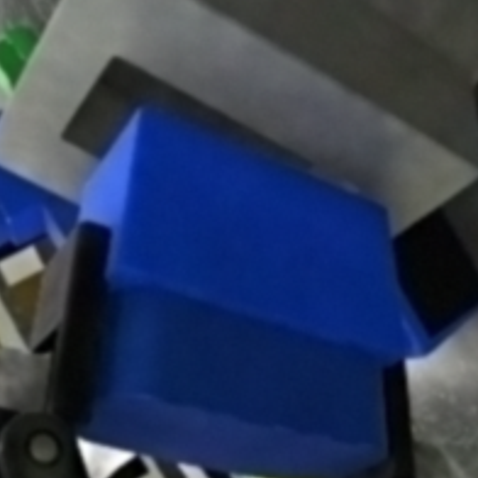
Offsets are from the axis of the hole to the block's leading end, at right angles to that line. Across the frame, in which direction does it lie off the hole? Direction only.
right
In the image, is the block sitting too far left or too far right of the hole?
Right
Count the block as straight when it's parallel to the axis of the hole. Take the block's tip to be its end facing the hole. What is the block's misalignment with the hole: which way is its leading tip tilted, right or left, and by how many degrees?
Left, 7 degrees
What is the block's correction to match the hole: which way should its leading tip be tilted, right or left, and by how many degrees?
Right, 7 degrees
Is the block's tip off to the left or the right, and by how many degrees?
The left, 7°
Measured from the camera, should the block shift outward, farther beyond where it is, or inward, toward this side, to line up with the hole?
Inward
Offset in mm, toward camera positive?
-2.0 mm
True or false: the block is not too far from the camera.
False
